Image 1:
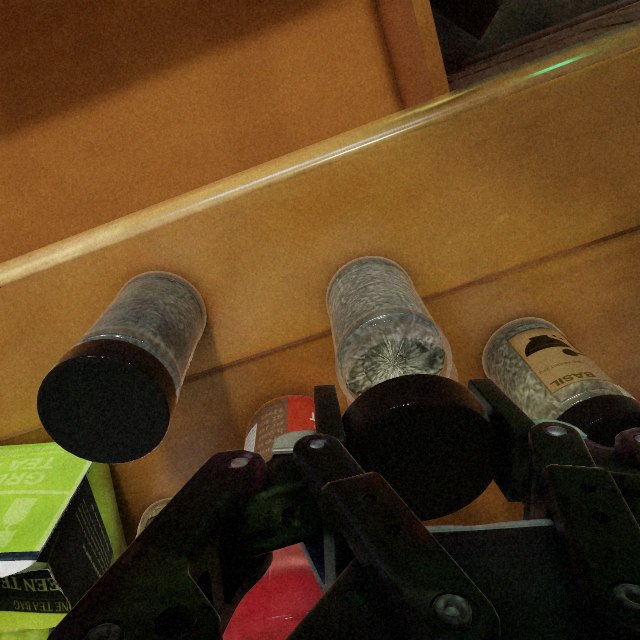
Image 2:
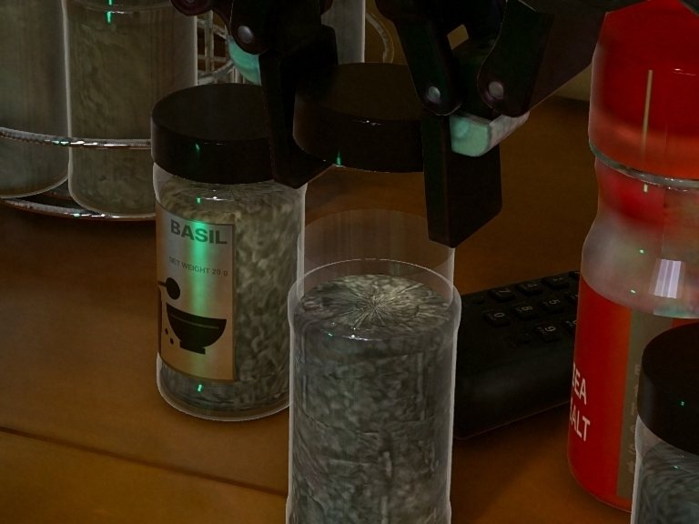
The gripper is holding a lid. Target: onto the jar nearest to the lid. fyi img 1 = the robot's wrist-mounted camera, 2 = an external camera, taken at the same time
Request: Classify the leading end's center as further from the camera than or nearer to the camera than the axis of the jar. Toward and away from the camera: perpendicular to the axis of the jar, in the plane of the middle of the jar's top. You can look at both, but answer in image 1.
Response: Nearer

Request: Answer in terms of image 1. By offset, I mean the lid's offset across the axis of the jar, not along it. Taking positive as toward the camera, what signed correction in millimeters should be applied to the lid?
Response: -3 mm

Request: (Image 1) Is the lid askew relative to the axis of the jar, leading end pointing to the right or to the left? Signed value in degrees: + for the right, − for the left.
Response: 1

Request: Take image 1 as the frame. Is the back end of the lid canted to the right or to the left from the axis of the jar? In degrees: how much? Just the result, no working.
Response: 1° left

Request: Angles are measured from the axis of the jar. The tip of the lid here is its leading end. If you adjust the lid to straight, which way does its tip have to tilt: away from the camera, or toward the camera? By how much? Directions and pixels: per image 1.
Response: Away from the camera, 4 degrees

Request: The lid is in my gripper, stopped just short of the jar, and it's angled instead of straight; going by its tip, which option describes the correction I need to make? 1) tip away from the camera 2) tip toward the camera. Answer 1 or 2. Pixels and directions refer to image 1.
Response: 1

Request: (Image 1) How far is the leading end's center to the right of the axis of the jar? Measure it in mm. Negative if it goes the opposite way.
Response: -2
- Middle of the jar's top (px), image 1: [394, 368]
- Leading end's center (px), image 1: [411, 436]
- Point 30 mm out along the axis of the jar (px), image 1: [411, 413]
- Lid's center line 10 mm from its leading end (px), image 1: [418, 459]
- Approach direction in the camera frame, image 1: [-0.05, -0.41, 0.91]
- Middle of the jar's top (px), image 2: [374, 294]
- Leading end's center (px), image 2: [383, 140]
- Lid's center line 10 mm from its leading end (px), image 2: [386, 101]
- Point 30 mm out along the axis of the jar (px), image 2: [377, 186]
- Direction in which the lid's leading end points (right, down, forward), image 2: [-0.07, 0.92, 0.39]
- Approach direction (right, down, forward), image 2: [-0.02, 0.90, 0.44]
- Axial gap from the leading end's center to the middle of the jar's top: 44 mm
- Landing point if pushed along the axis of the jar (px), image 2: [379, 299]
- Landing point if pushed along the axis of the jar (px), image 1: [387, 364]

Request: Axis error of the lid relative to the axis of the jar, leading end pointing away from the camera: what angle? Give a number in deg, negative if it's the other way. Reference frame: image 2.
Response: -3

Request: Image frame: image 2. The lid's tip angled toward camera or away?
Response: toward
